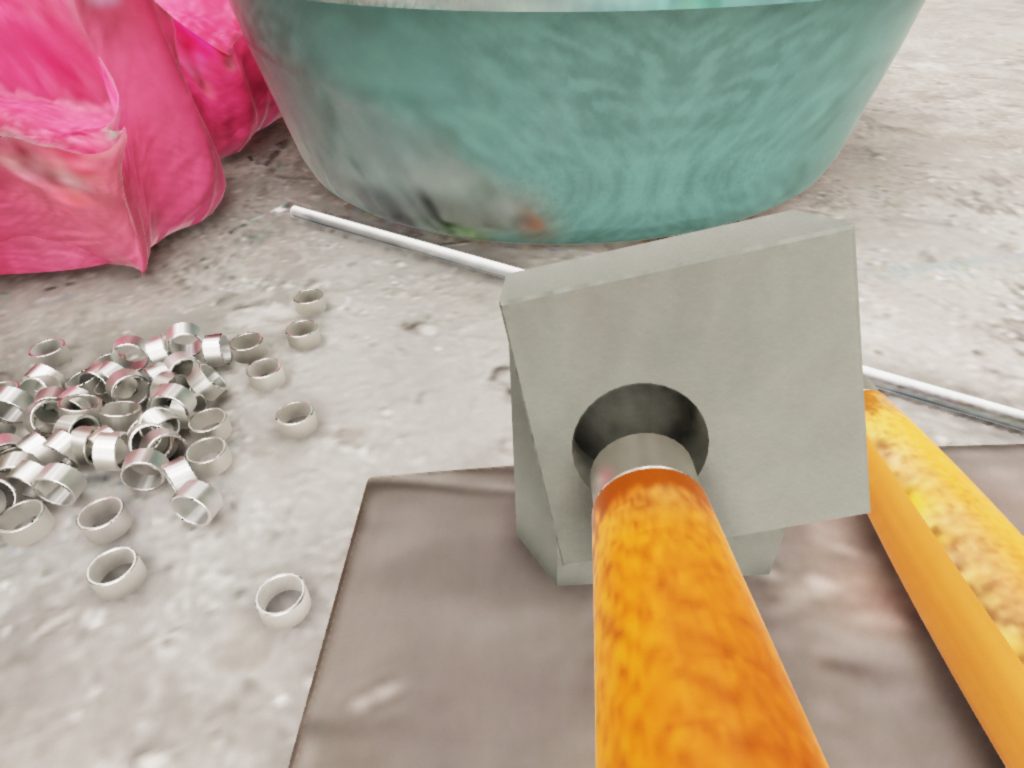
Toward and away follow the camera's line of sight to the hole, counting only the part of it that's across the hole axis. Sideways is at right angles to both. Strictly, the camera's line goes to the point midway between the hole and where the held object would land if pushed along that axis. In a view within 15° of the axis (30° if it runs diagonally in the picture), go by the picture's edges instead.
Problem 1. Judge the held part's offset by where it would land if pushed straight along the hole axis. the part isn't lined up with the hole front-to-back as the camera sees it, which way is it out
back, away from the camera
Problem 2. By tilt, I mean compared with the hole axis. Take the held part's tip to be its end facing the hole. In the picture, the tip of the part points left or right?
right
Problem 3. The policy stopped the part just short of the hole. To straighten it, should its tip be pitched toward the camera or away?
Its tip should be pitched away from the camera.
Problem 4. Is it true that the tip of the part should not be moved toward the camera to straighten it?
Yes
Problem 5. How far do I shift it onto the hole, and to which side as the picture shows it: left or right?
1.1 mm to the right
